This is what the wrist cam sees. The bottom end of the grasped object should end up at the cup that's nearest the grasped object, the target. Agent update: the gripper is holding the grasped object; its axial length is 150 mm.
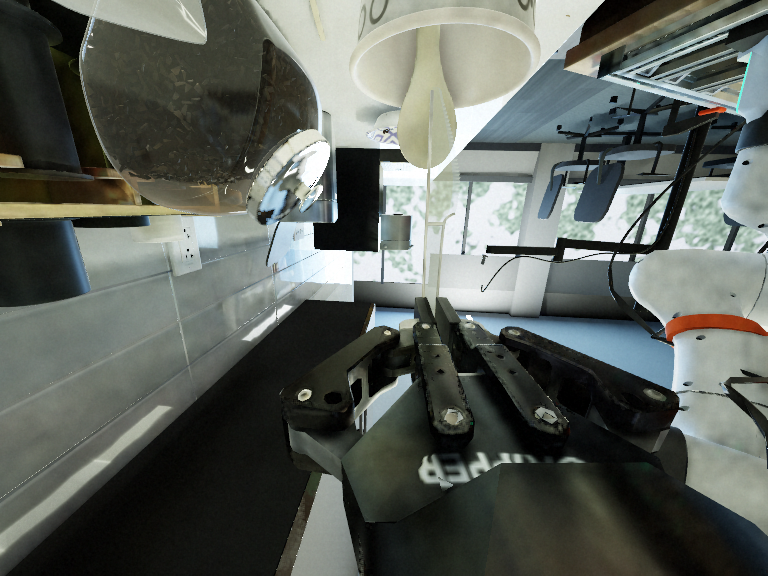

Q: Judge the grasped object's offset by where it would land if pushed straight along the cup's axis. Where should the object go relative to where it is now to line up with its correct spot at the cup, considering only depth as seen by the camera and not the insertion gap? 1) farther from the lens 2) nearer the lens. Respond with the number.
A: 2
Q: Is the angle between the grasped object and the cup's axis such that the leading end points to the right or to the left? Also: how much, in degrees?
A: 1° left
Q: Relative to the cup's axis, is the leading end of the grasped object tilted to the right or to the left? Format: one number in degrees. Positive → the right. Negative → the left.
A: -1
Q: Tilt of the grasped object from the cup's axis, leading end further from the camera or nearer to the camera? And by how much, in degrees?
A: 1° further
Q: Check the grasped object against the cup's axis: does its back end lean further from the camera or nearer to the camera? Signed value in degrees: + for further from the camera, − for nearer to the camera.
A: -1
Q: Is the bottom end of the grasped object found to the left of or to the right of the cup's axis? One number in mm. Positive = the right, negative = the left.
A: -0.1
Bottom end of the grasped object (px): (437, 87)
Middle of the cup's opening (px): (438, 79)
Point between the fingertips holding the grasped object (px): (428, 311)
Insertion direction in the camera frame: [0.03, -0.96, -0.29]
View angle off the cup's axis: 69°
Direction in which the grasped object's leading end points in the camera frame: [0.01, -0.96, -0.26]
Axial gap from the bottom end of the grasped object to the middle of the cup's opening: 1.5 mm
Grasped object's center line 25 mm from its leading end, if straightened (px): (433, 140)
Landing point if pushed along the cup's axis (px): (437, 83)
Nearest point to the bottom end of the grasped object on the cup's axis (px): (437, 82)
